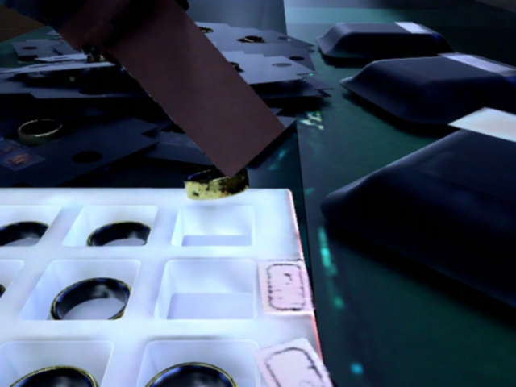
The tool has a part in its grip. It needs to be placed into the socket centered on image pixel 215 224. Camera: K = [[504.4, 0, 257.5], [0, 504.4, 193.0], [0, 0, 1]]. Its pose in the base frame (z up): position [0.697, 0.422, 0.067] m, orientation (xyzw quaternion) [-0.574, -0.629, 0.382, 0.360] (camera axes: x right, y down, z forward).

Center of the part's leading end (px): (218, 192)
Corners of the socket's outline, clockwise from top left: (180, 206), (253, 206), (254, 245), (171, 245)
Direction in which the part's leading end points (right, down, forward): [0.14, 0.97, 0.21]
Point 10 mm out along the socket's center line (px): (214, 199)
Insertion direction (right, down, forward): [-0.01, 0.89, 0.45]
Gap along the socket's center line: 5.9 mm
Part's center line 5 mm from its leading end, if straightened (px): (218, 180)
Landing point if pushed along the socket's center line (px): (218, 206)

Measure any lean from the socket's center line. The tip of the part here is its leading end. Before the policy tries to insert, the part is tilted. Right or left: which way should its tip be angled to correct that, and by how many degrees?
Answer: Left, 8 degrees

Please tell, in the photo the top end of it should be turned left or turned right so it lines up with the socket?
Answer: right

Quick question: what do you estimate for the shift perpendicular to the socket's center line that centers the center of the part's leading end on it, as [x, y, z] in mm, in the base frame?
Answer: [13.6, 0.7, 0.0]

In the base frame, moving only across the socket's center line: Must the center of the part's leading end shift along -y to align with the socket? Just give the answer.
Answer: No

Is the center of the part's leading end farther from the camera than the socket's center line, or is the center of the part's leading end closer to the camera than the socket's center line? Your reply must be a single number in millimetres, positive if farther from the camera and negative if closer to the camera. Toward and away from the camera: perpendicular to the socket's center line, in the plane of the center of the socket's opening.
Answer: +13.5

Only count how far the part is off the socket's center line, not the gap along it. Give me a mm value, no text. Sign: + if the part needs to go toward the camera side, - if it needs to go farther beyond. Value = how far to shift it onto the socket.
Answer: 13.5

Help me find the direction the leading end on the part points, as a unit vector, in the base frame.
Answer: [0.23, 0.17, -0.96]

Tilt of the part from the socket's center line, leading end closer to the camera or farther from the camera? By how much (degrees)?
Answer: 15 deg closer

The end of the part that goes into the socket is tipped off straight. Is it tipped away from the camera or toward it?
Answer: toward
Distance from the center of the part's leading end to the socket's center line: 13.6 mm
